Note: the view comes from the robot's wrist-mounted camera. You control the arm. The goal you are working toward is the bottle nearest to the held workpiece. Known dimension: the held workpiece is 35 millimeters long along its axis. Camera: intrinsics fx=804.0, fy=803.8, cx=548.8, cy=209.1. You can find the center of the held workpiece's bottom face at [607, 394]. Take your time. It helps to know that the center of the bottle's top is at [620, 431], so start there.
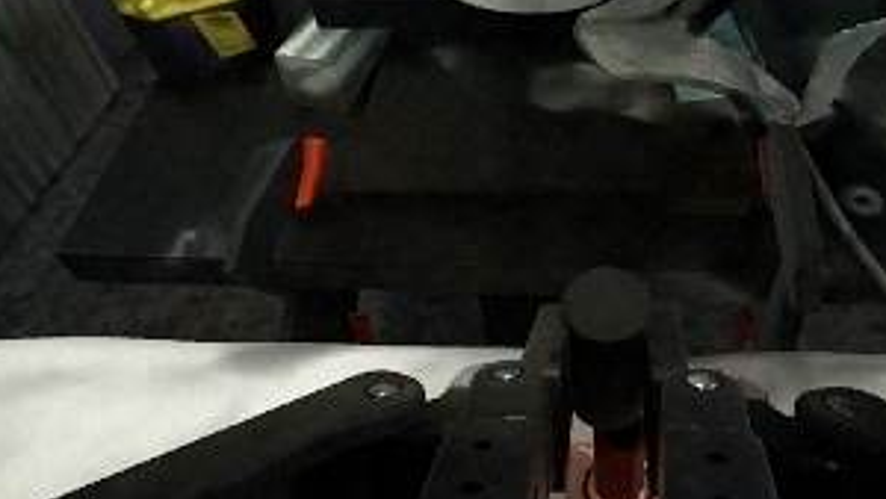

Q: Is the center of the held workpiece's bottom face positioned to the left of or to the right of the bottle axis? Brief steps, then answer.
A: Lower end at [607, 394], bottle at [620, 431]
Gap along the axis ≈ 13.0 mm
Pushed straight on, it lands at [607, 422]
Its miss has a component of 13.8 px to the left
Scale that way ≈ 4.43 px/mm
Offset = 13.8 / 4.43 = 3.1 mm
Answer: left
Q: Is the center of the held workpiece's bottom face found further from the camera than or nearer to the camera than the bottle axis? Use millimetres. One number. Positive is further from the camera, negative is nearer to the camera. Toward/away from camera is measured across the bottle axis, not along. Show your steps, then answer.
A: Lower end at [607, 394], bottle at [620, 431]
Gap along the axis ≈ 13.0 mm
Pushed straight on, it lands at [607, 422]
Its miss has a component of 8.4 px further from the camera
Scale that way ≈ 4.09 px/mm
Offset = 8.4 / 4.09 = 2.1 mm
Answer: 2.1
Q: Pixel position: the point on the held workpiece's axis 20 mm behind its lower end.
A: [607, 345]
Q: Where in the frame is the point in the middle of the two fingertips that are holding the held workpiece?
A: [608, 349]
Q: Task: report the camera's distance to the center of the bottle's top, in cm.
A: 18.9 cm
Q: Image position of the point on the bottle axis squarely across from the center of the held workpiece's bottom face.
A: [621, 403]
